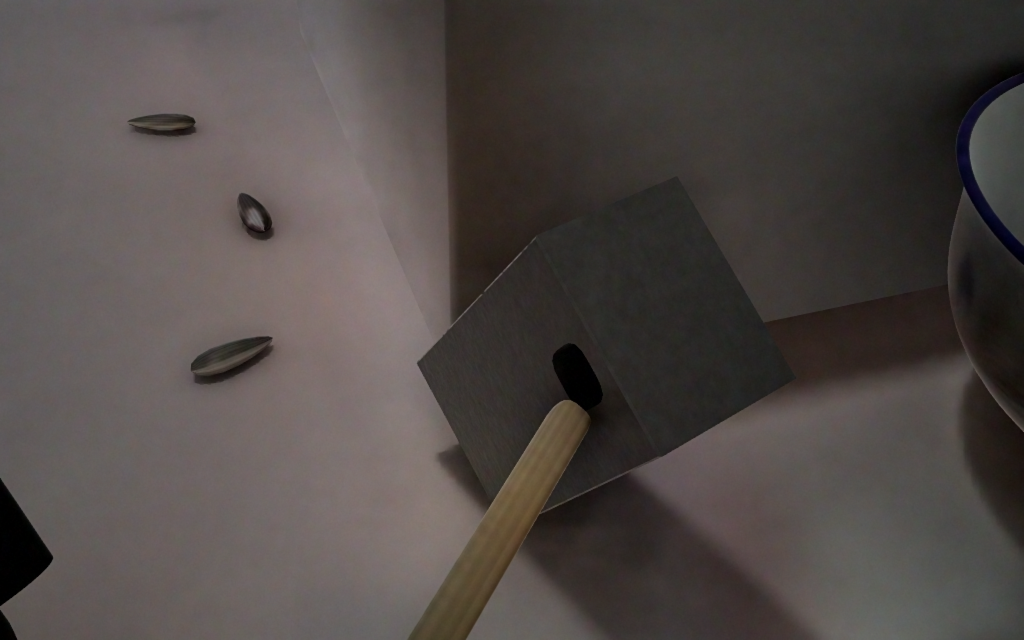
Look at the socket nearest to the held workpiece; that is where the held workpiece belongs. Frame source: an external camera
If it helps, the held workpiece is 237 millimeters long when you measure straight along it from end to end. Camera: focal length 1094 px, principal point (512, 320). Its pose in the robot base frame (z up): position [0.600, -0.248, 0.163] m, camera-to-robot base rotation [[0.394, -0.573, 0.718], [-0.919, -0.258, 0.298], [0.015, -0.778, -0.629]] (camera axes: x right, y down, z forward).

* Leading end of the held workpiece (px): (573, 411)
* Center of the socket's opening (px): (576, 377)
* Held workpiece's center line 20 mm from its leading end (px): (524, 493)
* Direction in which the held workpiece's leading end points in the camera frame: [0.44, -0.62, 0.65]
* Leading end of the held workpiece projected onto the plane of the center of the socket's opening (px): (583, 406)
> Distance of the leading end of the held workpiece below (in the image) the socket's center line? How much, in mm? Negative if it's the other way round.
+5
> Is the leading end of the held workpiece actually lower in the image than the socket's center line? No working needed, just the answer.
Yes
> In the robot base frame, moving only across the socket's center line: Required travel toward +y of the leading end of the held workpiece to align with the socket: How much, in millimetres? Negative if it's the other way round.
+2
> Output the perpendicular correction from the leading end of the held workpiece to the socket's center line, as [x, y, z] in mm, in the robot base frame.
[1.2, 2.0, 5.2]
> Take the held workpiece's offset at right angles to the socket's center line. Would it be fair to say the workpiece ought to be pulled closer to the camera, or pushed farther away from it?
pulled
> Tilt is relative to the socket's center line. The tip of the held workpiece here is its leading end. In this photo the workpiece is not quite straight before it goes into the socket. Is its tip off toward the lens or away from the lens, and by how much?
Away from the lens, 14°
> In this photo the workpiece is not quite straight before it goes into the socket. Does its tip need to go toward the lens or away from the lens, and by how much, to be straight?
Toward the lens, 14°
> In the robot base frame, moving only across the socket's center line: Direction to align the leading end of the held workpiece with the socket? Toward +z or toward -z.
+z
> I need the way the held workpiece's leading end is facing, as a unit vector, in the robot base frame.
[1.00, -0.05, 0.08]
